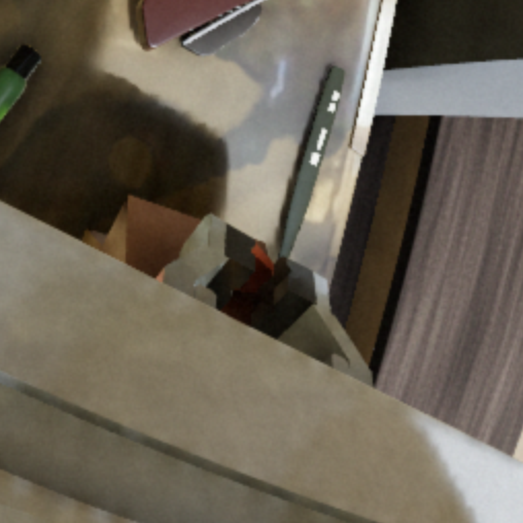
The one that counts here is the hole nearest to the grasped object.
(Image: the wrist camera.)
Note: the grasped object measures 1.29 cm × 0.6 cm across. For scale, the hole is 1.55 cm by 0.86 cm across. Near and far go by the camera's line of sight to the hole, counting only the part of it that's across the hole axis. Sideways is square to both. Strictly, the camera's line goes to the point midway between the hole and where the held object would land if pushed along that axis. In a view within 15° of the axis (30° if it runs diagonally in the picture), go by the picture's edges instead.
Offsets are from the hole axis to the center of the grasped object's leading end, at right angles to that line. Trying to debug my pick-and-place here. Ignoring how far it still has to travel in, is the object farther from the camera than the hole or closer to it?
Farther
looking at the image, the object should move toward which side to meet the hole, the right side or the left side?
the right side
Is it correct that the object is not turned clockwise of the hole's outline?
No
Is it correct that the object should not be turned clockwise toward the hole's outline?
Yes
